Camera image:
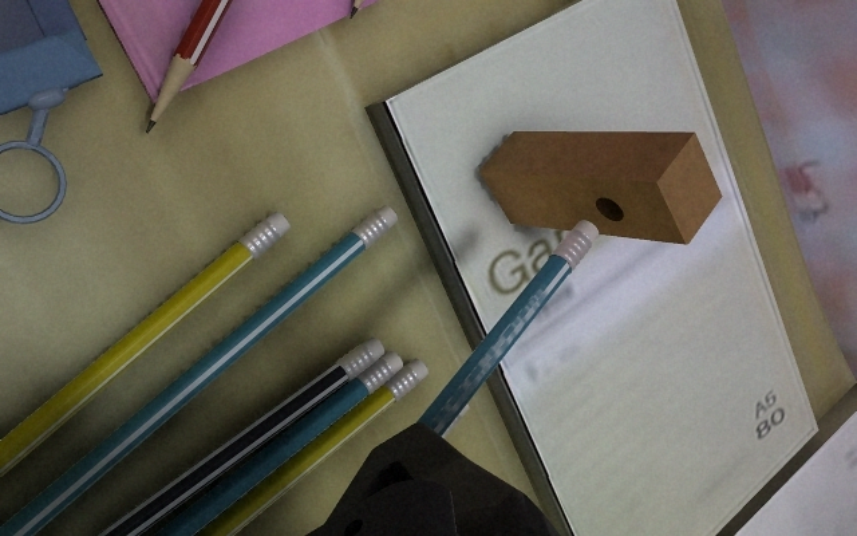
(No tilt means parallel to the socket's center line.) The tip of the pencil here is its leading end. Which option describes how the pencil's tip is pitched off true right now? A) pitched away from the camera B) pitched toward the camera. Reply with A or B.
A
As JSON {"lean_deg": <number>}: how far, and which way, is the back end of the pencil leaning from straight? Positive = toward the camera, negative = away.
{"lean_deg": 5.0}
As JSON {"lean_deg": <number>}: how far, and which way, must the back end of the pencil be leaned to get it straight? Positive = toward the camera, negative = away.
{"lean_deg": -5.0}
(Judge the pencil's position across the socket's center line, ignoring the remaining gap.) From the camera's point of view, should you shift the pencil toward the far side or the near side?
The far side
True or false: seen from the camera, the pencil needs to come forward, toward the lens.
False
